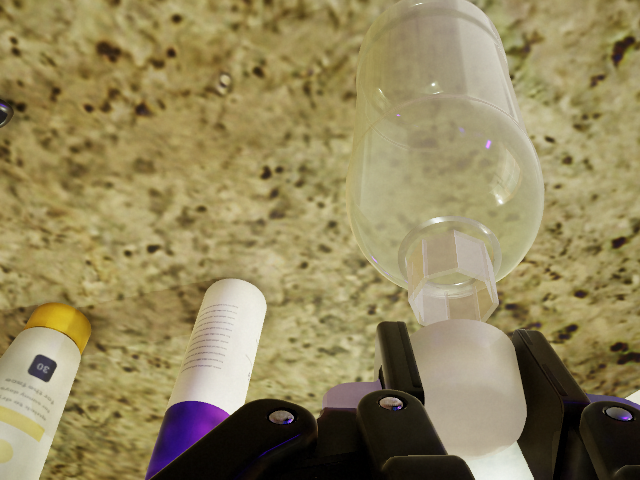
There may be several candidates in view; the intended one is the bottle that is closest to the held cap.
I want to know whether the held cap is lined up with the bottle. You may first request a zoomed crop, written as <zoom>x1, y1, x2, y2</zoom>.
<zoom>300, 190, 580, 470</zoom>
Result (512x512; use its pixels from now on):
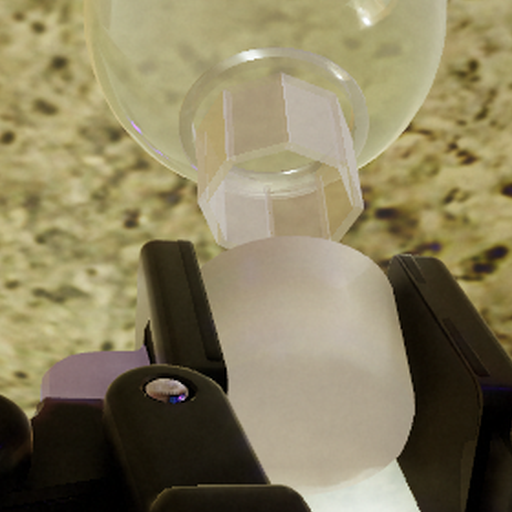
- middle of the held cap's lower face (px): (285,312)
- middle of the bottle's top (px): (280,205)
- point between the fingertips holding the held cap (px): (282,314)
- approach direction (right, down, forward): [0.08, -0.60, 0.80]
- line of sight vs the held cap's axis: 48°
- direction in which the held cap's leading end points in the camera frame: [0.05, -0.61, 0.79]
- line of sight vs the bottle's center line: 42°
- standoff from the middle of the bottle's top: 17.7 mm
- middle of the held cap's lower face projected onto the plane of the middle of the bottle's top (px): (275,219)
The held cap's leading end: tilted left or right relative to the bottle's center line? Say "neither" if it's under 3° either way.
neither
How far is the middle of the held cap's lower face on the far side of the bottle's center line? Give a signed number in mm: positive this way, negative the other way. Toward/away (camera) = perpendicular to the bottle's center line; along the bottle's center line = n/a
2.6
